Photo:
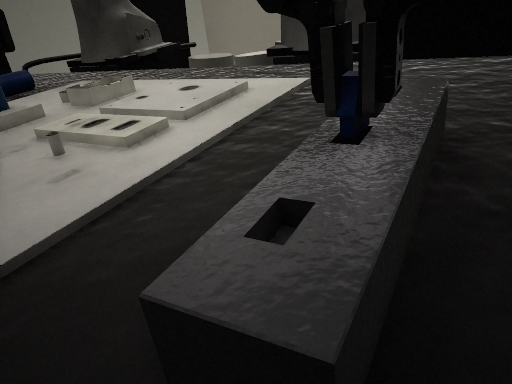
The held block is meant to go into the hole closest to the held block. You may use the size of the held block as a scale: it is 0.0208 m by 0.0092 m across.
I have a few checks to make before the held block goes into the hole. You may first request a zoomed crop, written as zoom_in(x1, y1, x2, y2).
zoom_in(310, 60, 410, 160)
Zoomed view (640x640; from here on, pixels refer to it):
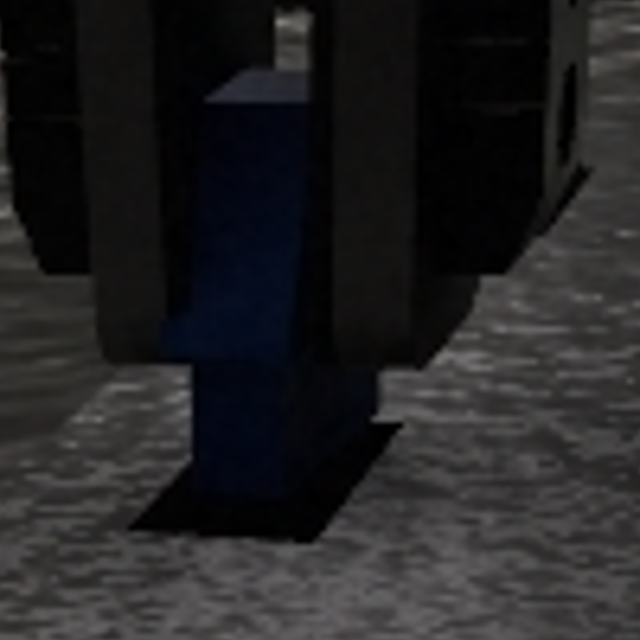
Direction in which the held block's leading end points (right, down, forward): [0.14, 0.88, 0.46]
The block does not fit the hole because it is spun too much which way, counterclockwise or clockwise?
clockwise
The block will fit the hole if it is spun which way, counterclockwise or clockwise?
counterclockwise
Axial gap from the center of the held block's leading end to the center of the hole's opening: 0.6 mm
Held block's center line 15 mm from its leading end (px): [285, 241]
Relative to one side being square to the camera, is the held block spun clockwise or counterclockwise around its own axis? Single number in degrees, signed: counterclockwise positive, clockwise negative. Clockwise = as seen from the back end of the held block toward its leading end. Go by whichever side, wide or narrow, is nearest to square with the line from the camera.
-23
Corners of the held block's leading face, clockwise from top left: [193, 491], [296, 406], [381, 412], [282, 499]
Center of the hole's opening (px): [269, 475]
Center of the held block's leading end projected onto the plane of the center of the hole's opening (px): [289, 458]
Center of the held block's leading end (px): [289, 450]
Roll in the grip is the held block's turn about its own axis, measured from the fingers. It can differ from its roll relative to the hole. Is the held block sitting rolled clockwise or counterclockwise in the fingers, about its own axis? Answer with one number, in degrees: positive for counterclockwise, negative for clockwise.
-7
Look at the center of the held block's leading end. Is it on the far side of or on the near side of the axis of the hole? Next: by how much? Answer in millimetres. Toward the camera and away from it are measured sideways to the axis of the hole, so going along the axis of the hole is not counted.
3.4 mm to the far side
